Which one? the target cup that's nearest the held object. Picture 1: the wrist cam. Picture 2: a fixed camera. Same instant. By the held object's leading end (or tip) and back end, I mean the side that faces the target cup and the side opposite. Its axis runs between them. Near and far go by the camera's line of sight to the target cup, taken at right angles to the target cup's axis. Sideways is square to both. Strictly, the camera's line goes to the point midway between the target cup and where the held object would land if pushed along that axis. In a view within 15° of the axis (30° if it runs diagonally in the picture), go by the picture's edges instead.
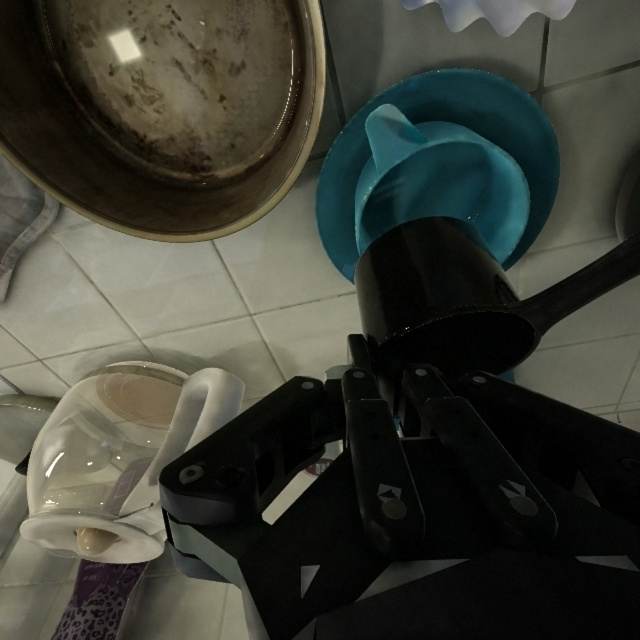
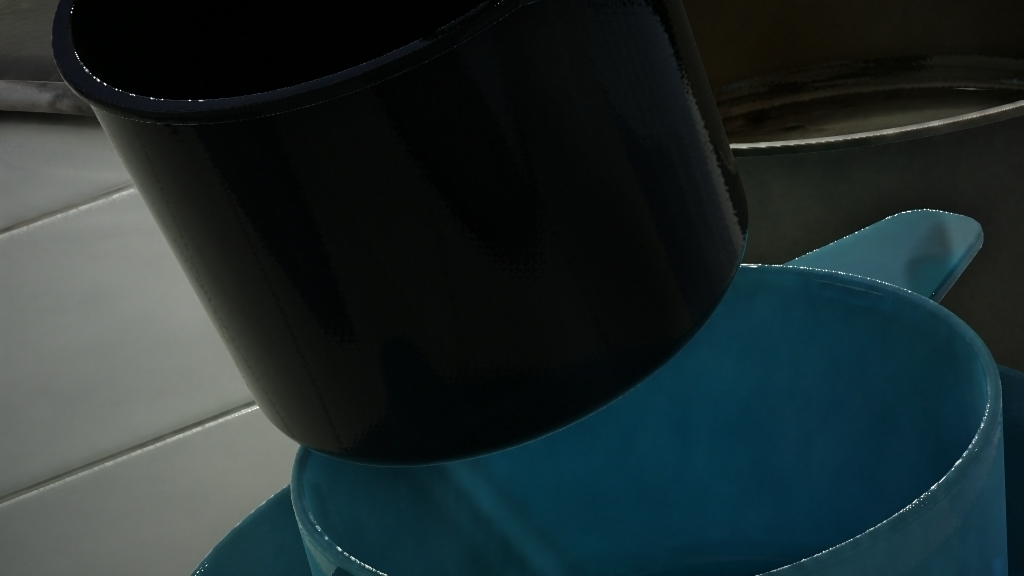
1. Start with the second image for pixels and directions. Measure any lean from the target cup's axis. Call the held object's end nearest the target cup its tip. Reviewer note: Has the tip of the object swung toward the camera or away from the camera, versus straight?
The tip has swung 8° away from the camera.
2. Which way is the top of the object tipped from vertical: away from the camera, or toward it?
toward
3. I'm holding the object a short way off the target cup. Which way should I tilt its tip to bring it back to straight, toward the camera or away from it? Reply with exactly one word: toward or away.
toward
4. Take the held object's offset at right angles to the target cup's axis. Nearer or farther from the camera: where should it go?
nearer
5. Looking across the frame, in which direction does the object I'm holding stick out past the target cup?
To the left.
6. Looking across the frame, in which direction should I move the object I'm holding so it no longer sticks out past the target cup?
To the right.
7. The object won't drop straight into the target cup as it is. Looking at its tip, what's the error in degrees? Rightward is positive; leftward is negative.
+11°
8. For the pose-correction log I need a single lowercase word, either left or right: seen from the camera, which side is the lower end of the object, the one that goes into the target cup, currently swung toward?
right
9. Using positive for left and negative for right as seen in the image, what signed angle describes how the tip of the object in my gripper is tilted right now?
-11°
